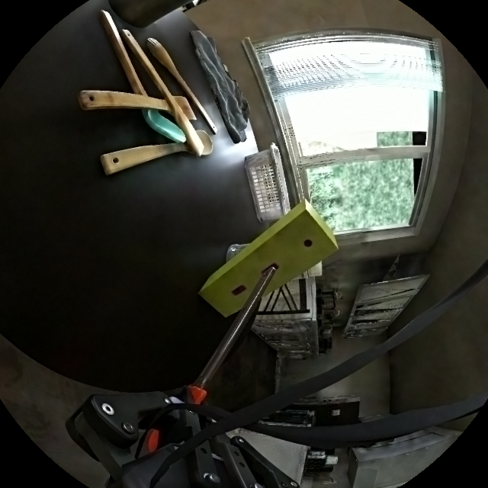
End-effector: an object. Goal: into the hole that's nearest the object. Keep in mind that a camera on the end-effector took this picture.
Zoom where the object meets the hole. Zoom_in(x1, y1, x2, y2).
zoom_in(210, 230, 310, 330)
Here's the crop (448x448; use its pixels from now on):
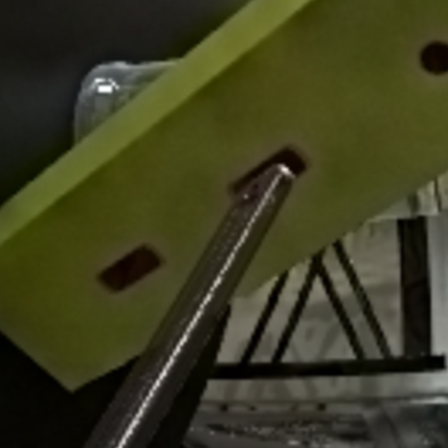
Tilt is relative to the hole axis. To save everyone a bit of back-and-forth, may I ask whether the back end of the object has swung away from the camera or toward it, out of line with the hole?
Away
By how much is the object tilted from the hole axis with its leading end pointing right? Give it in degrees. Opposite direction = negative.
+9.4
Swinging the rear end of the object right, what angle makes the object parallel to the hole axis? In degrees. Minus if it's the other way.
+9.4
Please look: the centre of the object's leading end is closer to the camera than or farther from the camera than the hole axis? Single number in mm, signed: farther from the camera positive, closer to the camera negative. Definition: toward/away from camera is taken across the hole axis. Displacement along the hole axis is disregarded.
-7.1
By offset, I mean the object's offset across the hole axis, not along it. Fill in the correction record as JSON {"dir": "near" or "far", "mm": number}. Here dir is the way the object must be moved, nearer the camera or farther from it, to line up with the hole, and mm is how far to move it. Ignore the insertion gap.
{"dir": "far", "mm": 7.1}
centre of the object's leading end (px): (272, 176)
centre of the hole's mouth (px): (268, 177)
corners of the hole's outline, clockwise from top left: (228, 187), (288, 145), (309, 167), (248, 208)
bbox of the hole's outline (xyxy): [228, 145, 309, 208]
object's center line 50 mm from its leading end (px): (206, 290)
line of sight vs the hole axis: 35.1 deg
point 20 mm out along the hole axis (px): (257, 215)
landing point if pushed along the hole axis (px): (276, 159)
